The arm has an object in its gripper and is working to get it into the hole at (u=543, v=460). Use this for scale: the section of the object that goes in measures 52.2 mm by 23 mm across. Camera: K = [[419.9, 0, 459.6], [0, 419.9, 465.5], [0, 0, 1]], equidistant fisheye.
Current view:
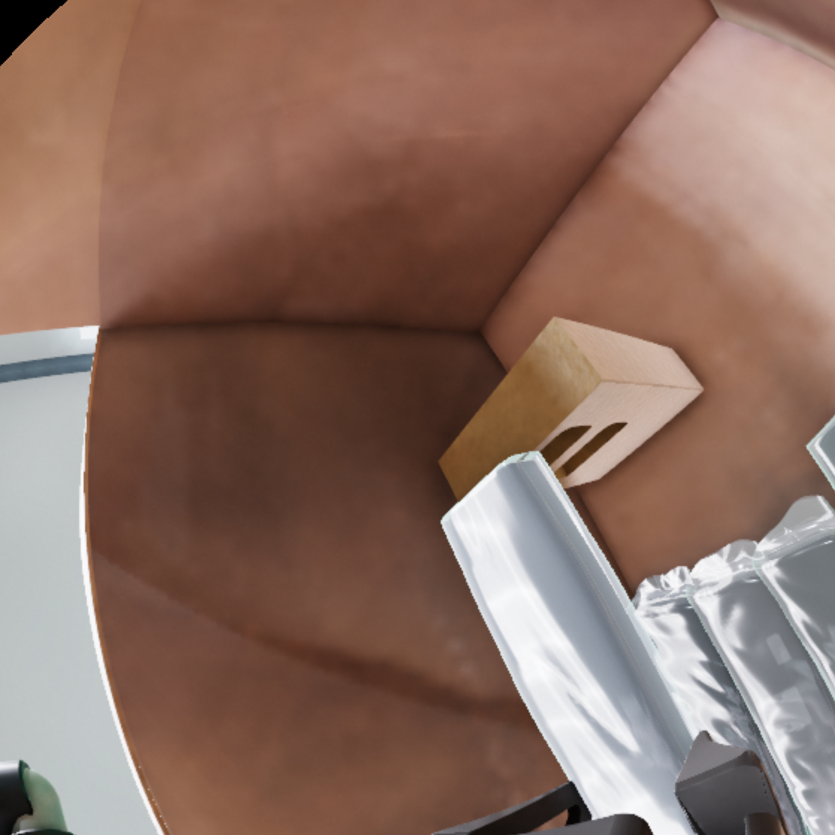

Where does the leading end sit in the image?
(485, 488)

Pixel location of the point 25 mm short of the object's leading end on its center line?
(515, 541)

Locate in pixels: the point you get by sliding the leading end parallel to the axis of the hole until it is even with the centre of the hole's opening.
(479, 477)

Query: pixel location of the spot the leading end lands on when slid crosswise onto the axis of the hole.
(549, 470)

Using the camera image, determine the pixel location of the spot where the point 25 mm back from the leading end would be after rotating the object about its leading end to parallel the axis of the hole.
(514, 542)

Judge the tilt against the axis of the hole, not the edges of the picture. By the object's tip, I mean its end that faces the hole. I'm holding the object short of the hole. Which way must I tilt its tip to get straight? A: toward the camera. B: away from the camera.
B

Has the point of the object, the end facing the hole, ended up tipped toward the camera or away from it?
Toward the camera

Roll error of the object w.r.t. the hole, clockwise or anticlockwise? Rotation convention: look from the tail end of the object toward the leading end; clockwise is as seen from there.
Clockwise

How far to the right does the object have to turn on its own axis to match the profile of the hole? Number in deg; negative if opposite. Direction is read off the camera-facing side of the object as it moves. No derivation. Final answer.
-5

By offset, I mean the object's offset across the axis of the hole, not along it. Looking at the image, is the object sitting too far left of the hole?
Yes

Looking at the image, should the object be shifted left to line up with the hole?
No

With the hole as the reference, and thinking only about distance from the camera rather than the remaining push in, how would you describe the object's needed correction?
Further from the camera
